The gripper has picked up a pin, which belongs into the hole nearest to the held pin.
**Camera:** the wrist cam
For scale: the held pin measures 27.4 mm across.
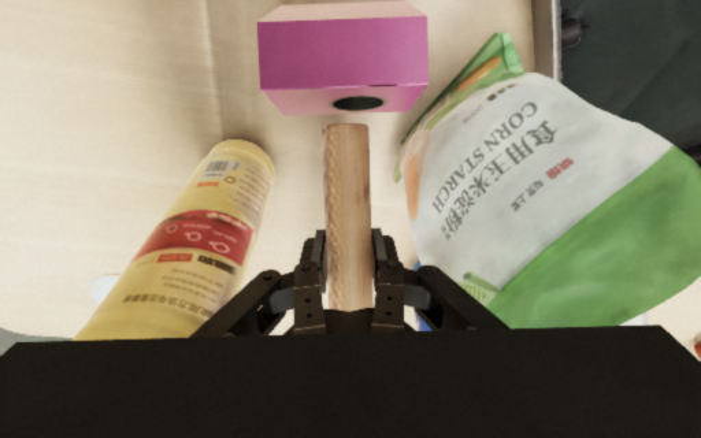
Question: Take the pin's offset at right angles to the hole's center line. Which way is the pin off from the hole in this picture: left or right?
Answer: left

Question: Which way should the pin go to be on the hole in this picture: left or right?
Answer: right

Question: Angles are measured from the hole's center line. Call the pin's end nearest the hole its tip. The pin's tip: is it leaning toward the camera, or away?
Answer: toward

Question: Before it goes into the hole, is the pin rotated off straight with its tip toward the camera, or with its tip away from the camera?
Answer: It's rotated with its tip toward the camera.

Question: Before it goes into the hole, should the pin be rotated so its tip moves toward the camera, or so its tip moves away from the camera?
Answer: It should be rotated so its tip moves away from the camera.
